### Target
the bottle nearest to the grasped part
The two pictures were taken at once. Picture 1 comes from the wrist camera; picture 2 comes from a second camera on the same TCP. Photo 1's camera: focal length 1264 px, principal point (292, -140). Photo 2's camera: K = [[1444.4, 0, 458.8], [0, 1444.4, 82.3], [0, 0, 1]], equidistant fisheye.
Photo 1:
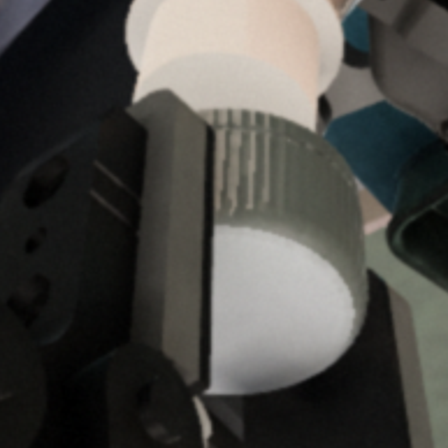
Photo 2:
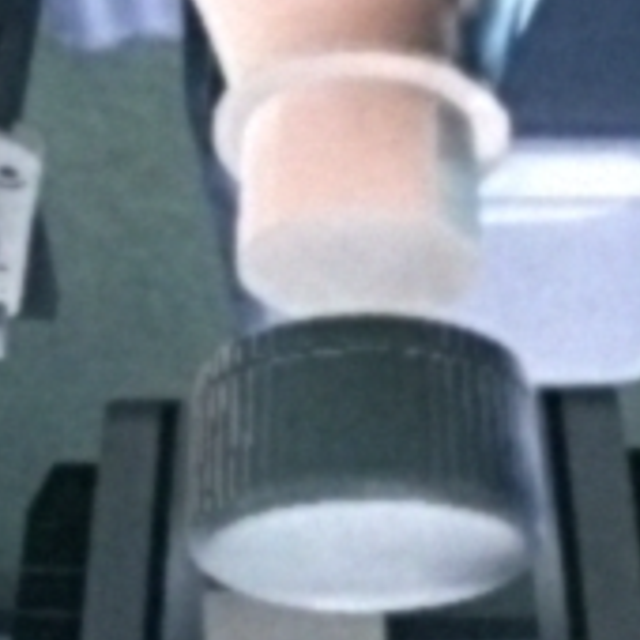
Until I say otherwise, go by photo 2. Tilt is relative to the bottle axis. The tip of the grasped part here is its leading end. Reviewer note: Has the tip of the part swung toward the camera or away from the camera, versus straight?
The tip has swung 3° away from the camera.
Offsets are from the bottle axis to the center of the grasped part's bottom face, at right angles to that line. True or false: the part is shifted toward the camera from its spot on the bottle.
True
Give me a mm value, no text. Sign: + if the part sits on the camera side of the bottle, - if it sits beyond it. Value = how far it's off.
3.0
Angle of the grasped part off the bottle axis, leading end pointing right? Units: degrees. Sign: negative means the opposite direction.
-1
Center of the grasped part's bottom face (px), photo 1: (231, 200)
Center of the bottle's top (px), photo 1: (223, 121)
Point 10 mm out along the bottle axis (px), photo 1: (215, 177)
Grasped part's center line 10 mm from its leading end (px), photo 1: (227, 264)
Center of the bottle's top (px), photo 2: (359, 271)
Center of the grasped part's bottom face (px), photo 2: (363, 393)
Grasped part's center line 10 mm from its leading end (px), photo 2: (365, 489)
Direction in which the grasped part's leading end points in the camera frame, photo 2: [-0.05, -0.78, 0.62]
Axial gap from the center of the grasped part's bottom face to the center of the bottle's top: 1.48 cm
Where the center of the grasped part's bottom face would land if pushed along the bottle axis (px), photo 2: (364, 257)
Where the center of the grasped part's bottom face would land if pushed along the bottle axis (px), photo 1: (242, 115)
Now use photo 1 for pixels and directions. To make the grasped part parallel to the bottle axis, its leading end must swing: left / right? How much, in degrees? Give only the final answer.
3° right
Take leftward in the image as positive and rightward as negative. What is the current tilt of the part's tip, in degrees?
3°
